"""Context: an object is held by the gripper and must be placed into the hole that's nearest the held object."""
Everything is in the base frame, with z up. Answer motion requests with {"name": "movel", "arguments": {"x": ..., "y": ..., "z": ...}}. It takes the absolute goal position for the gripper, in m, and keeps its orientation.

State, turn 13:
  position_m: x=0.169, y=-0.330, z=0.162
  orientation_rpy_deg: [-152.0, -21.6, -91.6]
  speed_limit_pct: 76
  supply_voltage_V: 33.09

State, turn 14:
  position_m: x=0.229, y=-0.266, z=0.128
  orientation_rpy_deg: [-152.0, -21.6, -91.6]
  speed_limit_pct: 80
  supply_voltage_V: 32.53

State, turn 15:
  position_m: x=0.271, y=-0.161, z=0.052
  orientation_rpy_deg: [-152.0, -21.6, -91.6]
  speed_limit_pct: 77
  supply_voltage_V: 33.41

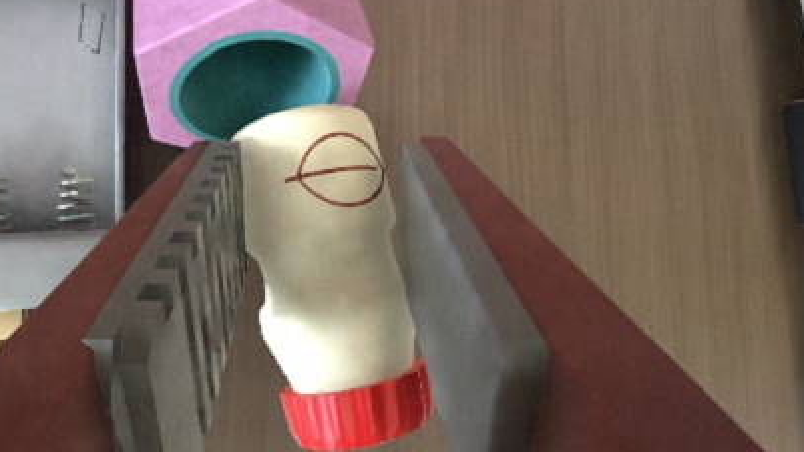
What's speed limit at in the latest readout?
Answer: 77%
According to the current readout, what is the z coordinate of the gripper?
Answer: 0.052
